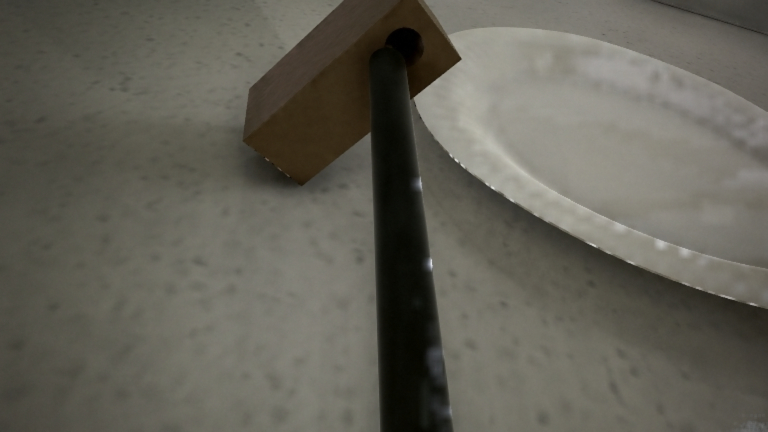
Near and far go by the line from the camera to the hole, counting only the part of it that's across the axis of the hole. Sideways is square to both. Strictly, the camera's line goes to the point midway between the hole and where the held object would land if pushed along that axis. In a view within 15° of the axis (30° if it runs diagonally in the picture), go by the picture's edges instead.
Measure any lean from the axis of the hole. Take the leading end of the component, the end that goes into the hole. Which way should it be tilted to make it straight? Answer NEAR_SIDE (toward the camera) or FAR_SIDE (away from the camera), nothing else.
FAR_SIDE
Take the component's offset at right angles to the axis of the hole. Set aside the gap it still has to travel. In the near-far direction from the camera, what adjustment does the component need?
Move it nearer the camera.
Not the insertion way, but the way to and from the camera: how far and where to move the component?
1 mm closer to the camera
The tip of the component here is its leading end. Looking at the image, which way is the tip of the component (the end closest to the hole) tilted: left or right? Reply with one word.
right
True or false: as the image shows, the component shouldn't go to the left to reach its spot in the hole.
True
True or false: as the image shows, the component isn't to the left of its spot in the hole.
False
